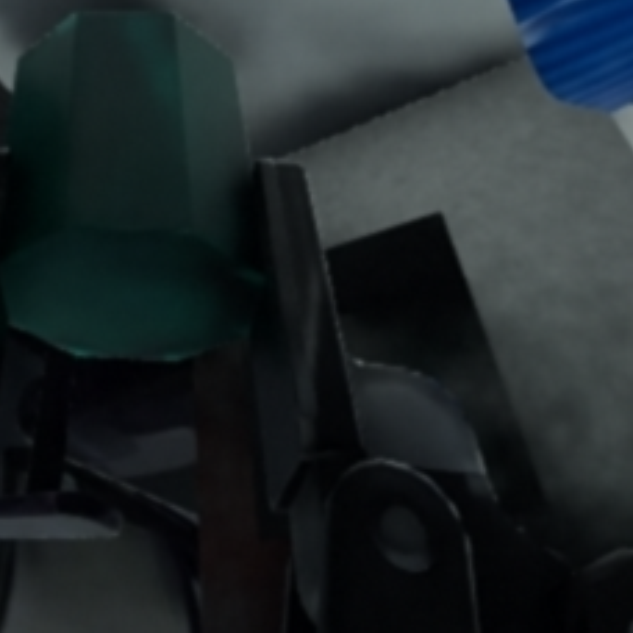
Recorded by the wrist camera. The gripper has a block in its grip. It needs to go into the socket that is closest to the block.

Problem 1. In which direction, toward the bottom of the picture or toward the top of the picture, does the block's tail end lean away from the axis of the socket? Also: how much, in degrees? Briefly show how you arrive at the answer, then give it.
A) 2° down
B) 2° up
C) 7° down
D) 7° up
Leading end at [202, 229]
30 mm back along its center line: [71, 151]
If it were straight, that would be at [86, 130]
The difference has a component of 26.2 px toward the bottom of the picture
At about 6.68 px/mm, that's 26.2 / 6.68 = 3.9 mm
Its tail end leans asin(3.9 / 30) = 7° that way, so its leading end points toward the top of the picture
Answer: C
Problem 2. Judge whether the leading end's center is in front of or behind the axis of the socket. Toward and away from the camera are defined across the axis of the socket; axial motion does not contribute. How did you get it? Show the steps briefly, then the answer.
Leading end at [202, 229], socket at [355, 367]
Gap along the axis ≈ 24.2 mm
Pushed straight in, it lands at [279, 294]
Its miss has a component of 104.1 px away from the viewer
Scale that way ≈ 5.34 px/mm
Offset = 104.1 / 5.34 = 19.5 mm
Answer: Behind
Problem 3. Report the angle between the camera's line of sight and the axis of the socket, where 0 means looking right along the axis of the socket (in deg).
33
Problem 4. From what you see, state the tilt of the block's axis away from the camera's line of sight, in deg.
47
